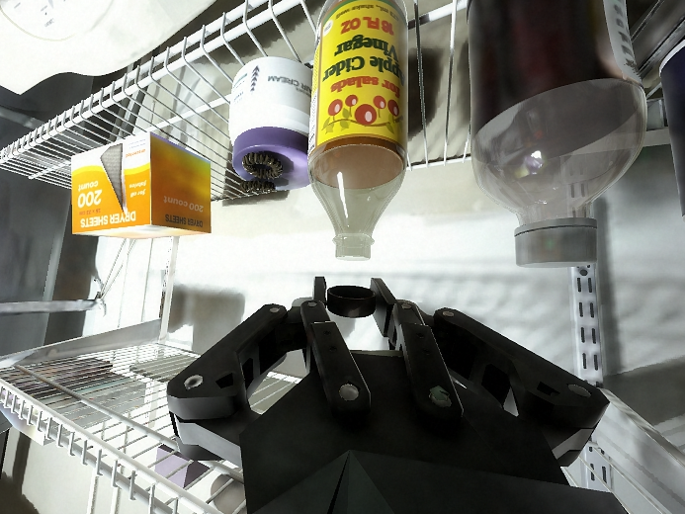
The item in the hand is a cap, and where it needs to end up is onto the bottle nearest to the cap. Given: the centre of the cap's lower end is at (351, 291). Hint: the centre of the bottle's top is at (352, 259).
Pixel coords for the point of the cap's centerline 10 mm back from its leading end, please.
(350, 306)

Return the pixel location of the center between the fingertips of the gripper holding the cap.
(346, 289)

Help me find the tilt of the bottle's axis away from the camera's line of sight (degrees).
82°

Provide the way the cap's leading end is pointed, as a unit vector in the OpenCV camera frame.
[0.03, -0.99, -0.16]

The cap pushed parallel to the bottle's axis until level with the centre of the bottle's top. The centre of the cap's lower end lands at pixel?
(352, 255)

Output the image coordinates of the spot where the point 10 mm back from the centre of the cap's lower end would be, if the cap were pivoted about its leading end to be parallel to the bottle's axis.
(350, 307)

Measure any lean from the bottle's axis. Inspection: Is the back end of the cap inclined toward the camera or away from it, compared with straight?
The back end is inclined 17° away from the camera.

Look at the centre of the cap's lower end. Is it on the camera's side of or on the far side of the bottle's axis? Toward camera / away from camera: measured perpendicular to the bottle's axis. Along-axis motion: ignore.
Camera's side
